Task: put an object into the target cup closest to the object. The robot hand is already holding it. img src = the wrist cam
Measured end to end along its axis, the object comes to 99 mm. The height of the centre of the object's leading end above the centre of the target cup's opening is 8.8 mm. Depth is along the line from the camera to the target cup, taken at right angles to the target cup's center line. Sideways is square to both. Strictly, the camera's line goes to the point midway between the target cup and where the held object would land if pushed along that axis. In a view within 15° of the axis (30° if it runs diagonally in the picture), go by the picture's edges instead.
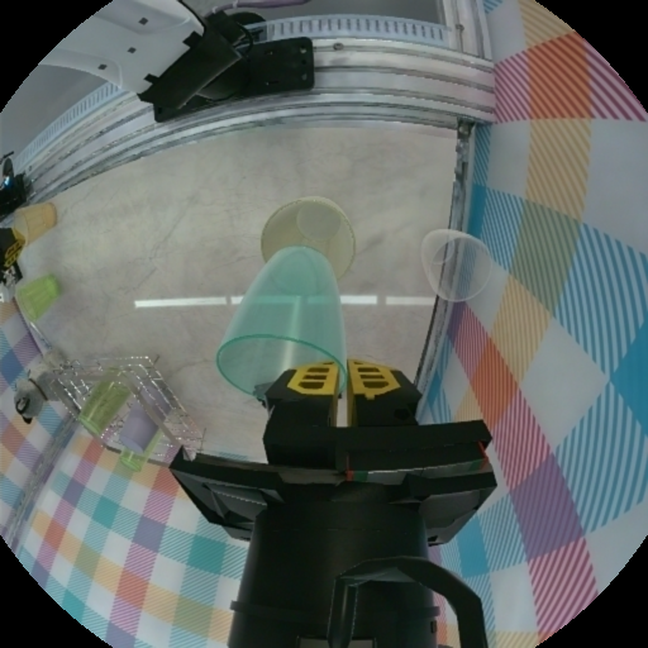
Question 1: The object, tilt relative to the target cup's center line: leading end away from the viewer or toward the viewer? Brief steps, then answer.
Leading end at [300, 270]
50 mm back along its center line: [291, 315]
If it were straight, that would be at [290, 299]
The difference has a component of 16.1 px away from the viewer
At about 1.27 px/mm, that's 16.1 / 1.27 = 12.7 mm
Its tail end leans asin(12.7 / 50) = 15° that way, so its leading end points toward the viewer
Answer: Toward
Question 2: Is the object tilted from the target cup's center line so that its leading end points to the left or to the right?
Left
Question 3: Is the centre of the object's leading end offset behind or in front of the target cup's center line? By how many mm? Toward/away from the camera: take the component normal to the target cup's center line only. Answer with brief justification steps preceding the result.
Leading end at [300, 270], target cup at [307, 247]
Gap along the axis ≈ 8.8 mm
Pushed straight in, it lands at [302, 267]
Its miss has a component of 20.0 px away from the viewer
Scale that way ≈ 1.12 px/mm
Offset = 20.0 / 1.12 = 17.9 mm
Answer: 17.9 mm behind
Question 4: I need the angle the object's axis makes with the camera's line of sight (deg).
39
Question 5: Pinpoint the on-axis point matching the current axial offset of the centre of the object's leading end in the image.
[305, 250]
